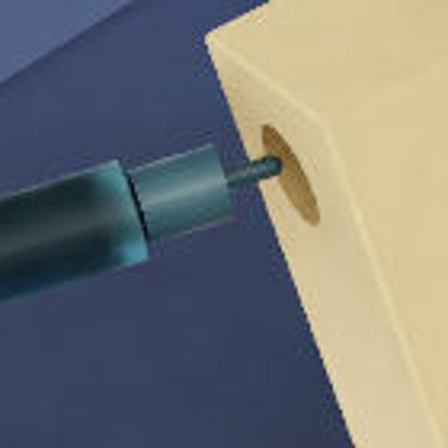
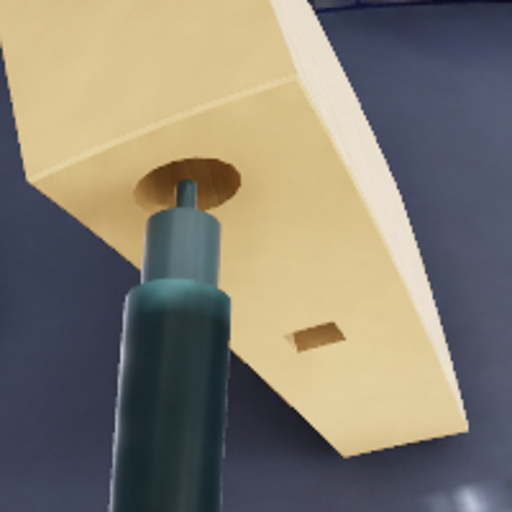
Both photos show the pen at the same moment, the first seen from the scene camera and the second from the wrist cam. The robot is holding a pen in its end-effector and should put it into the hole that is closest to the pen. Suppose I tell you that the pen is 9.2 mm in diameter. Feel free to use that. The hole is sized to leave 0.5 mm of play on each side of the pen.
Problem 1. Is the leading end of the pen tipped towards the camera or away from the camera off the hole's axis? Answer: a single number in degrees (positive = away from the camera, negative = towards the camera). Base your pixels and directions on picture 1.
-9
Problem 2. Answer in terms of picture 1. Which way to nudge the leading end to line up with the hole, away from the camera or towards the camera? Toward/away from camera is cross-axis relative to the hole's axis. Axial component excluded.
Away
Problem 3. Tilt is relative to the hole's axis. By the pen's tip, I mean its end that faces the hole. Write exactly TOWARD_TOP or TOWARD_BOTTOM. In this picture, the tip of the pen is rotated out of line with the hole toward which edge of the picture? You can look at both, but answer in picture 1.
TOWARD_BOTTOM
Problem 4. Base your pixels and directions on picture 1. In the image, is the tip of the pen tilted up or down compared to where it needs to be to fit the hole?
down
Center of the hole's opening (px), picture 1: [290, 175]
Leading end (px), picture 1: [283, 162]
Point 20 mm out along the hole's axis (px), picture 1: [93, 278]
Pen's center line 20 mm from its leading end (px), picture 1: [65, 230]
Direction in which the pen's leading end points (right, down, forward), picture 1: [0.95, -0.30, 0.10]
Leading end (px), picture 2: [187, 180]
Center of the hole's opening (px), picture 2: [187, 188]
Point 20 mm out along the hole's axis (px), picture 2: [230, 361]
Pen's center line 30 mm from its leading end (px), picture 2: [167, 466]
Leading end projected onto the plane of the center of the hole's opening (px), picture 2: [186, 177]
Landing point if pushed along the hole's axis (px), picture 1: [287, 160]
